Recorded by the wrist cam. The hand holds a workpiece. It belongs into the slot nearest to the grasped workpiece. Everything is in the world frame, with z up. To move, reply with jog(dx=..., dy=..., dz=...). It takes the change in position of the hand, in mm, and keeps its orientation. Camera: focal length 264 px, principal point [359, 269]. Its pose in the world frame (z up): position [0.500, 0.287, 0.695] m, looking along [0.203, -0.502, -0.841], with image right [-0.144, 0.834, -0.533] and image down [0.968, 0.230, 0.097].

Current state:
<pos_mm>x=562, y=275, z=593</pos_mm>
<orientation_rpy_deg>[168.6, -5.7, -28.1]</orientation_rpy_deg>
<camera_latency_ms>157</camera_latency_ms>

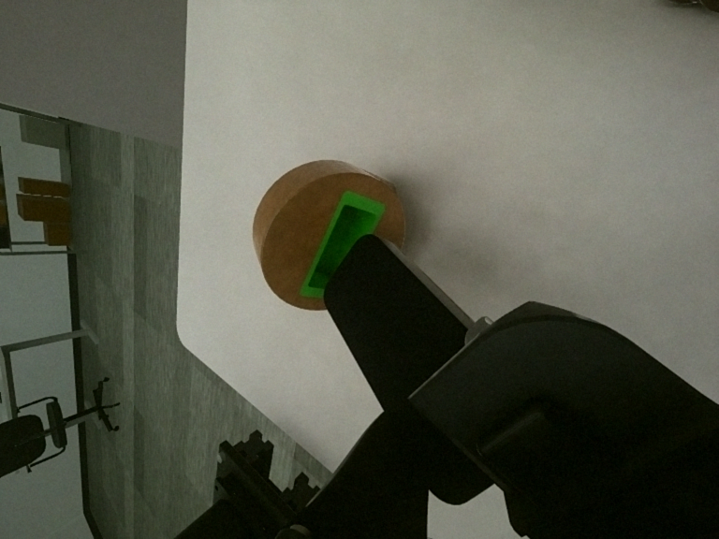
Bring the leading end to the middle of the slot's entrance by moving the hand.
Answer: jog(dx=-6, dy=-8, dz=0)
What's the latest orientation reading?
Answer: [168.6, -5.7, -28.1]
